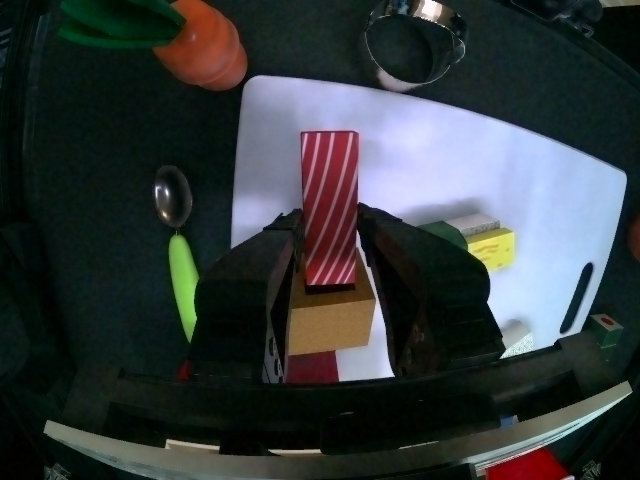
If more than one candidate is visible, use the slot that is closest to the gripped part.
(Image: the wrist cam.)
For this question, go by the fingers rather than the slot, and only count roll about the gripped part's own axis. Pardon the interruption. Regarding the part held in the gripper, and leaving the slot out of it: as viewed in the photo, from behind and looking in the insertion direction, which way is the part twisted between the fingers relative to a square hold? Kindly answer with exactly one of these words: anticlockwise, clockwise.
anticlockwise
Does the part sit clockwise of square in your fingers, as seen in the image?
No
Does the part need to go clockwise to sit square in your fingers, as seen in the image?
Yes
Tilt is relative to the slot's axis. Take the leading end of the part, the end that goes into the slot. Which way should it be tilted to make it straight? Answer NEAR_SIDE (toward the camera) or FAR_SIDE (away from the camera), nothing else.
FAR_SIDE
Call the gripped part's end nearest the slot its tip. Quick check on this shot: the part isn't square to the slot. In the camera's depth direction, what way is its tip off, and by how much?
Toward the camera, 14°
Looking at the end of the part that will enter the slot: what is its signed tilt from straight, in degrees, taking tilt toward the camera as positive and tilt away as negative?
14°
